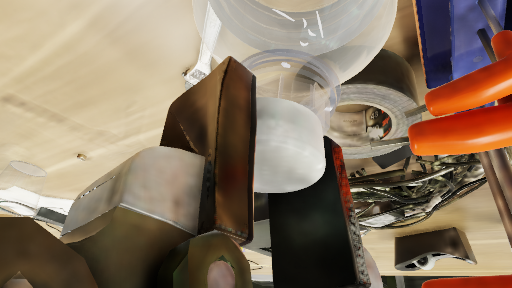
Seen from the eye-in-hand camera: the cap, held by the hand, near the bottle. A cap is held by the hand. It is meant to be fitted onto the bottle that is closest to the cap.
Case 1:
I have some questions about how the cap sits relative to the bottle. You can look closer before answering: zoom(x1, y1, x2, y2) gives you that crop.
zoom(170, 40, 350, 220)
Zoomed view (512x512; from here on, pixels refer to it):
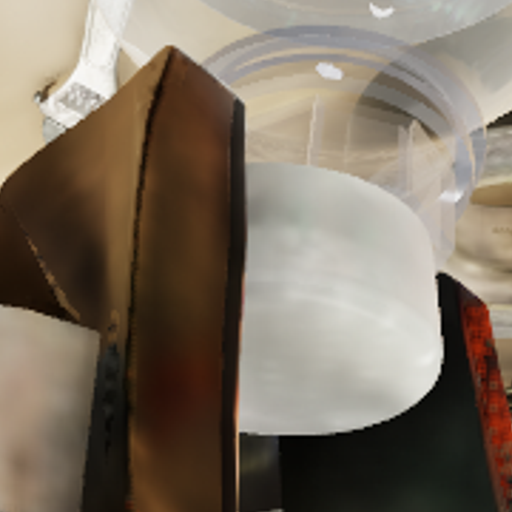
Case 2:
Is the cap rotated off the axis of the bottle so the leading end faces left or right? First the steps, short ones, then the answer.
Leading end at (275, 260)
10 mm back along its center line: (267, 363)
If it were straight, that would be at (262, 362)
The difference has a component of 5.8 px right
At about 12.36 px/mm, that's 5.8 / 12.36 = 0.5 mm
Its back end leans asin(0.5 / 10) = 3° that way, so its leading end points left
So: left
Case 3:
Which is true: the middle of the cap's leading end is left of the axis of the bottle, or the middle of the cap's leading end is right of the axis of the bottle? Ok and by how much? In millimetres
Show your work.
Leading end at (275, 260), bottle at (325, 250)
Gap along the axis ≈ 1.8 mm
Pushed straight on, it lands at (277, 244)
Its miss has a component of 47.6 px left
Scale that way ≈ 11.45 px/mm
Offset = 47.6 / 11.45 = 4.2 mm
So: left, 4.2 mm
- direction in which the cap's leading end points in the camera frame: [0.08, -0.85, 0.52]
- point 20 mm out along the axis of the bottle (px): (303, 464)
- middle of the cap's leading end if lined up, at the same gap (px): (323, 266)
